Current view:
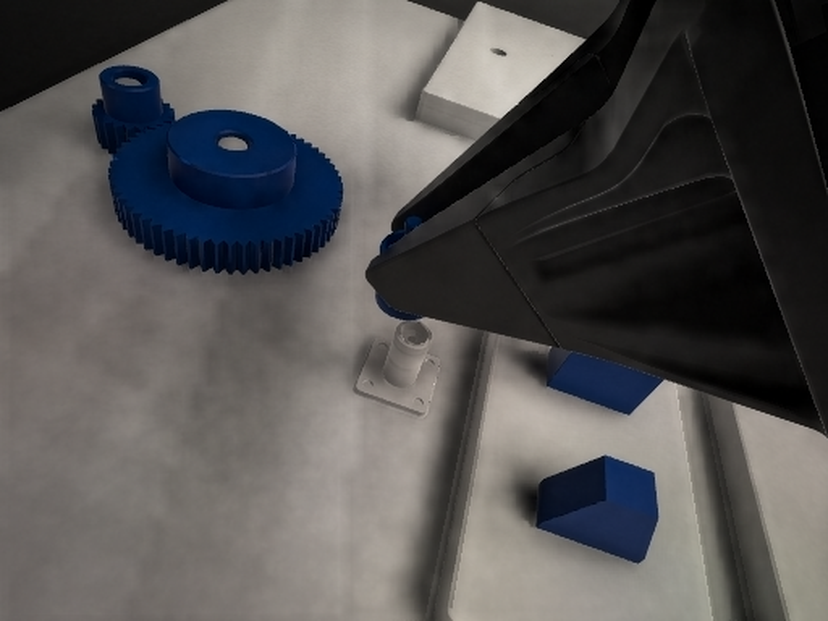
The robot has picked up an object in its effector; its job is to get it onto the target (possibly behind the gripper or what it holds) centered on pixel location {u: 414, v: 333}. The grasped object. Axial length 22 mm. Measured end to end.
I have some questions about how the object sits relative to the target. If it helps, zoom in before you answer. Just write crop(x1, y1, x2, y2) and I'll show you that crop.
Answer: crop(280, 150, 490, 360)
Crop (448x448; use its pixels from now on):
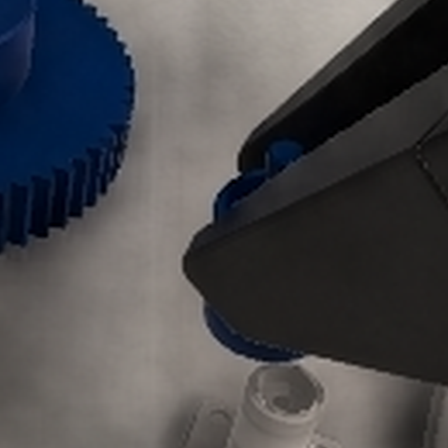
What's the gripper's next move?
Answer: Swing the object's top 9° right and 3° away from the camera, pivoting on its bottom. Move the object 4.2 mm right and 6.1 mm toward the camera. Then guide it straight on.
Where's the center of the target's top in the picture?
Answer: (287, 389)
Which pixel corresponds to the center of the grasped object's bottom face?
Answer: (271, 315)
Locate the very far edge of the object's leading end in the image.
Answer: (286, 270)
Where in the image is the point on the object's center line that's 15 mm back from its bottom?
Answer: (281, 206)
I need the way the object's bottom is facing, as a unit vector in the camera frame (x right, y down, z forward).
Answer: [-0.08, 0.68, 0.73]
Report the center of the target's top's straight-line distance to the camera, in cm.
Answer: 11.6 cm
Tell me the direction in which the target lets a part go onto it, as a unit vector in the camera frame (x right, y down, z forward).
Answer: [-0.24, 0.67, 0.70]
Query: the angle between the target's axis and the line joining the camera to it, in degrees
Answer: 43
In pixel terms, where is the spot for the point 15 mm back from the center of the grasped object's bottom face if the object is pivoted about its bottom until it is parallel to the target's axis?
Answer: (306, 207)
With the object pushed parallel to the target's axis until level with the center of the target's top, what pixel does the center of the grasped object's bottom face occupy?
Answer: (263, 336)
